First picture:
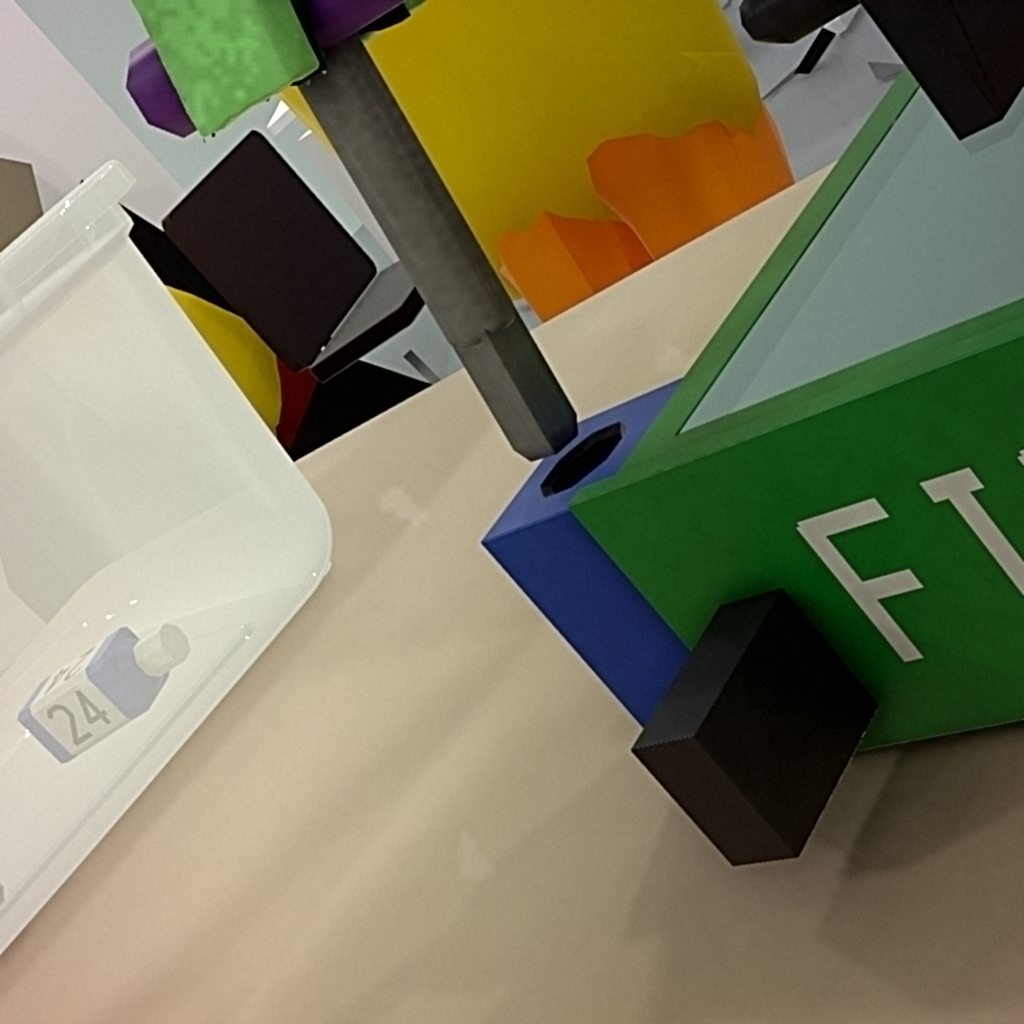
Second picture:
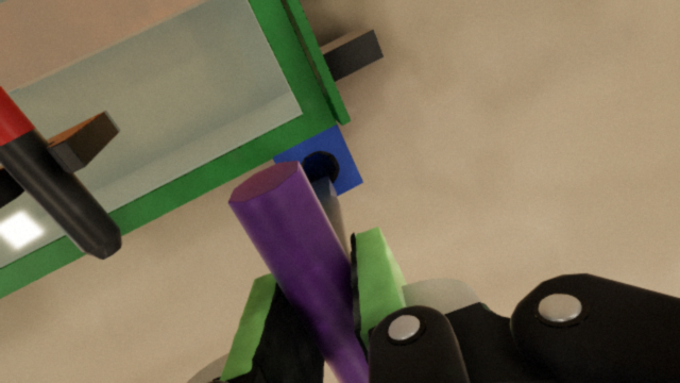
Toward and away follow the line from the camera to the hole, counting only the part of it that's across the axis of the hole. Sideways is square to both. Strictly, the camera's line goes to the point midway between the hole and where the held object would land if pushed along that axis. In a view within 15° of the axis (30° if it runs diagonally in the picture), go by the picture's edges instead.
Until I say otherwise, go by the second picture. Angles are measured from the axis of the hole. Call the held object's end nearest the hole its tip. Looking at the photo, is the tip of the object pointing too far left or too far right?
It's pointing too far right.
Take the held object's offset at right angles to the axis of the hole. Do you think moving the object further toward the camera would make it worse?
No
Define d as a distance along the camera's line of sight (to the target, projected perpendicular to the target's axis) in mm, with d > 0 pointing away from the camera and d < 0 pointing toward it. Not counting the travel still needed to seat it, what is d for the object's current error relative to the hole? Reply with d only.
5.2
